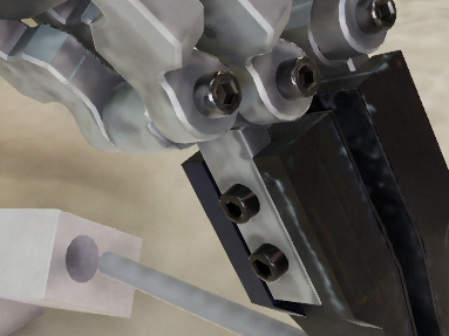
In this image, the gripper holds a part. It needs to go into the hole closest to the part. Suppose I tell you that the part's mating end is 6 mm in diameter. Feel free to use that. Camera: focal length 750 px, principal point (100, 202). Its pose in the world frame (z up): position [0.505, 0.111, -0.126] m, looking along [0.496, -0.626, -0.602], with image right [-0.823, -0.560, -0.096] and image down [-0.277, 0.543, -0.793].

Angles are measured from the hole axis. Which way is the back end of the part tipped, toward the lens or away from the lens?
Toward the lens
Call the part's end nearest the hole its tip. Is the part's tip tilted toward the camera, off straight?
No.
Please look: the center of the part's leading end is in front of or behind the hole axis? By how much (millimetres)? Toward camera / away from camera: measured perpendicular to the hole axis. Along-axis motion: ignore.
5 mm behind
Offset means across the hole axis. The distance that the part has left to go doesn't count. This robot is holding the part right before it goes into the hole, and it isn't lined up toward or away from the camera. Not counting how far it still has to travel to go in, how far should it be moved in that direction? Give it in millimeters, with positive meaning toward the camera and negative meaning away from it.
+5 mm
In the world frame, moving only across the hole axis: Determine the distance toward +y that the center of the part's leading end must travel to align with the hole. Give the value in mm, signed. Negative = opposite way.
4
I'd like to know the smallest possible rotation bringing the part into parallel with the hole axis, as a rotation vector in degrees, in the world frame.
[4, 7, 12]
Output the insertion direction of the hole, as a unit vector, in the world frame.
[0.94, 0.00, -0.33]
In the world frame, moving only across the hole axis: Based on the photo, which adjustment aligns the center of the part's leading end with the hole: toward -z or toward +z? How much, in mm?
3 mm +z
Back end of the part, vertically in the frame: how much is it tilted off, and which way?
13°, down
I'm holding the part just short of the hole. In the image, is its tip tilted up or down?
Up
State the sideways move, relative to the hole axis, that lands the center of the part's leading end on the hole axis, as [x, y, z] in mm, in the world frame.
[1.1, 4.0, 3.2]
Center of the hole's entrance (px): (82, 258)
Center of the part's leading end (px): (103, 261)
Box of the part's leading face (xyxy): [94, 249, 112, 272]
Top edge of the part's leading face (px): (106, 249)
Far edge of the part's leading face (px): (112, 262)
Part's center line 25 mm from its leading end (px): (176, 292)
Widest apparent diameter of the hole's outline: 49 px
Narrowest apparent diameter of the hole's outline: 33 px
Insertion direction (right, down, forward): [-0.75, 0.00, 0.67]
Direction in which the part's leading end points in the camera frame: [-0.64, -0.22, 0.74]
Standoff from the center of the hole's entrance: 2 mm
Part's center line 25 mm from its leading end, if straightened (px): (187, 266)
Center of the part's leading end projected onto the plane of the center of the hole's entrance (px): (96, 260)
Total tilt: 15°
